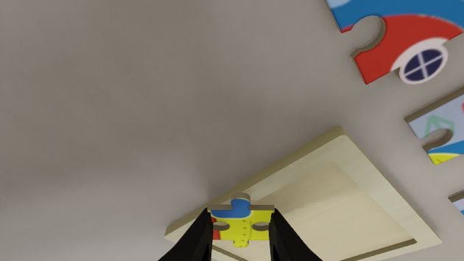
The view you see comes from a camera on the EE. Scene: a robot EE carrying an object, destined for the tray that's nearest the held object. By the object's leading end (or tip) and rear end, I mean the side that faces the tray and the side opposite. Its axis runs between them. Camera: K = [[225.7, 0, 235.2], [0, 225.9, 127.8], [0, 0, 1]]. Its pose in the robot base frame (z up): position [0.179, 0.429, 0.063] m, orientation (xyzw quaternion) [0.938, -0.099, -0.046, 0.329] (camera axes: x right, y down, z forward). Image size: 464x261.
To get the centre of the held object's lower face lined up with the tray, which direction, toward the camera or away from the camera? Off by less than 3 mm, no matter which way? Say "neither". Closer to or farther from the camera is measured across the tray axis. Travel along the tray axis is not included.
Away

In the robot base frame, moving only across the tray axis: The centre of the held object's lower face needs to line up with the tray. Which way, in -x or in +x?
+x

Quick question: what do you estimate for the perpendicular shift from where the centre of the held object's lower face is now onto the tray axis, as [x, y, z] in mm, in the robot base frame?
[27.7, -27.4, 0.0]

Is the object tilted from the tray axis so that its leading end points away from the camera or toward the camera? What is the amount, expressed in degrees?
Toward, 1.3°

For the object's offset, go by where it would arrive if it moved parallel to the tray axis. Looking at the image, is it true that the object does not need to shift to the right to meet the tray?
No

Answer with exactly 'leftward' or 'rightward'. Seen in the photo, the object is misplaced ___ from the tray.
leftward

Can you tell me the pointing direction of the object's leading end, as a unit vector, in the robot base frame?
[0.00, 0.02, -1.00]

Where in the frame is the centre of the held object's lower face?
(240,221)

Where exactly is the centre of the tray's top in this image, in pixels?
(300,235)

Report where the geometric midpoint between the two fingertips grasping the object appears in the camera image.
(240,217)

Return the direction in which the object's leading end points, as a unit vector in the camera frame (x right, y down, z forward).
[0.02, -0.64, 0.76]

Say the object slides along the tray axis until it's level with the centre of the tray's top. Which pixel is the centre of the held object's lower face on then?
(240,213)

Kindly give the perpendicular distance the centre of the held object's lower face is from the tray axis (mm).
39 mm
